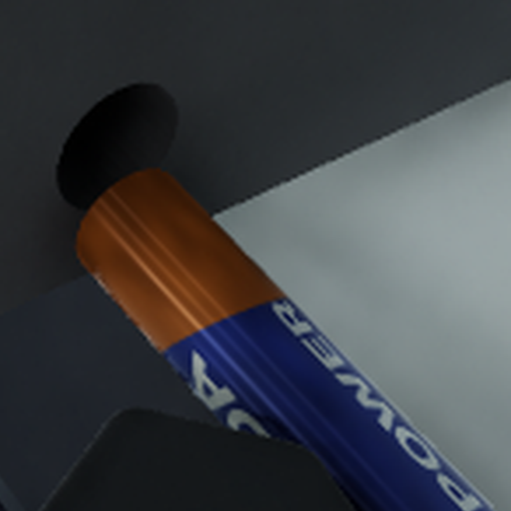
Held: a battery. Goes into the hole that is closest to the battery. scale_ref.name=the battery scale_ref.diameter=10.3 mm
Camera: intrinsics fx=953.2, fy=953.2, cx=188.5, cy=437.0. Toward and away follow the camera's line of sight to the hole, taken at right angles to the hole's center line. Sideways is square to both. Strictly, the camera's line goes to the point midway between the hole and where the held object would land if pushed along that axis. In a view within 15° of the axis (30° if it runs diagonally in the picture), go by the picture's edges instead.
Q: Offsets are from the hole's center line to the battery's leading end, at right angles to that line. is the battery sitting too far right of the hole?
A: no
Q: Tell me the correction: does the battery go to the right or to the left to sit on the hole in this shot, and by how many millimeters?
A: To the right, 3.4 millimeters
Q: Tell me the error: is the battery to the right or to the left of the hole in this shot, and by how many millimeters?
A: To the left, 3.4 millimeters
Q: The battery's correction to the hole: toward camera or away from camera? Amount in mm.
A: Toward camera, 5.6 mm.
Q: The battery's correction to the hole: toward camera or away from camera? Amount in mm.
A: Toward camera, 5.6 mm.
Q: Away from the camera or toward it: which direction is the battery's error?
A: Away from the camera.
